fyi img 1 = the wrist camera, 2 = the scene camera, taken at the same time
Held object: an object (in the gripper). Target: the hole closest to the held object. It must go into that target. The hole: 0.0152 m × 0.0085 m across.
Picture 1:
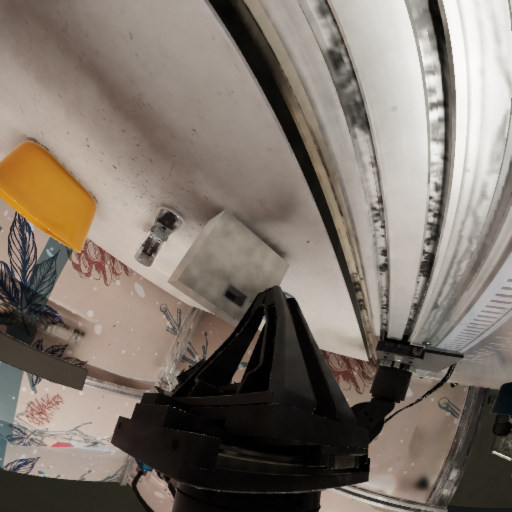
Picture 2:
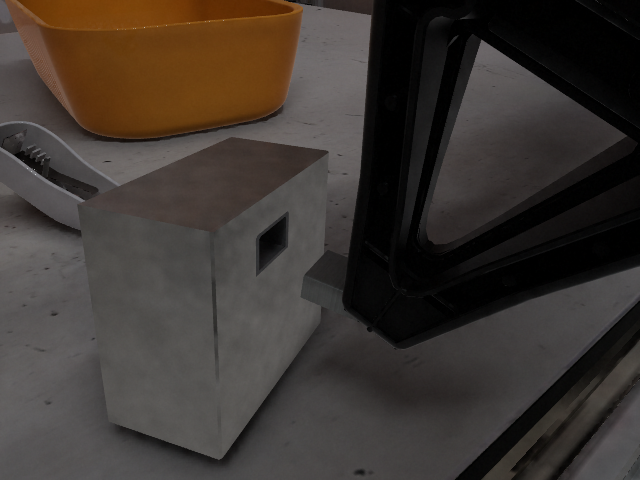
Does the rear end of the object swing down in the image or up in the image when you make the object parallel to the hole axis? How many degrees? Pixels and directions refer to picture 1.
6° down
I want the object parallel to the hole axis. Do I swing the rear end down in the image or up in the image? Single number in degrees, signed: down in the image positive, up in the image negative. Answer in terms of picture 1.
6
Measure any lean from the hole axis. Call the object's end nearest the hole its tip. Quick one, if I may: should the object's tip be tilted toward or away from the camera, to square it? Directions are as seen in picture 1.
Away
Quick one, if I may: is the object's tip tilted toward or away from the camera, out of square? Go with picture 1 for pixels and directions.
Toward
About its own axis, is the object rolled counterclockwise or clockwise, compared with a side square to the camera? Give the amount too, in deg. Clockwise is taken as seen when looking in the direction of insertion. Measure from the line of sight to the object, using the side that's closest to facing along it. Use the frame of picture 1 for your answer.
29° clockwise
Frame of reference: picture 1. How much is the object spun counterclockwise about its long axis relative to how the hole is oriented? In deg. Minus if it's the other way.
6
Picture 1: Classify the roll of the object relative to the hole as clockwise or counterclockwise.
counterclockwise
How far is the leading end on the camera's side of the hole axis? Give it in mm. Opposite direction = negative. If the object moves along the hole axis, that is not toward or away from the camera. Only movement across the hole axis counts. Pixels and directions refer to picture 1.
-8
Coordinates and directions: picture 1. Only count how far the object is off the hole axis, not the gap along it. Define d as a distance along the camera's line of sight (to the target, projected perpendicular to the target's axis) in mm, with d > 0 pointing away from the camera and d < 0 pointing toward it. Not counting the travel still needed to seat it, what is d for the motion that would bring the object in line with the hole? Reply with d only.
-8
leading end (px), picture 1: (256, 301)
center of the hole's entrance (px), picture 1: (235, 296)
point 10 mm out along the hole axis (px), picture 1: (243, 296)
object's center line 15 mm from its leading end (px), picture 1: (273, 300)
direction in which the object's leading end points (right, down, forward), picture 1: [-0.64, 0.20, 0.74]
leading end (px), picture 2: (314, 272)
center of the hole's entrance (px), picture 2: (273, 242)
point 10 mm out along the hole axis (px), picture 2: (310, 249)
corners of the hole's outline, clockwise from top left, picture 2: (259, 237), (286, 215), (285, 246), (259, 270)
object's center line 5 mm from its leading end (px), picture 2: (334, 280)
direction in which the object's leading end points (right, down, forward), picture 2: [-0.89, -0.34, 0.30]
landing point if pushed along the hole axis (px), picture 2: (257, 259)
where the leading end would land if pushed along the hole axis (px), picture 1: (245, 301)
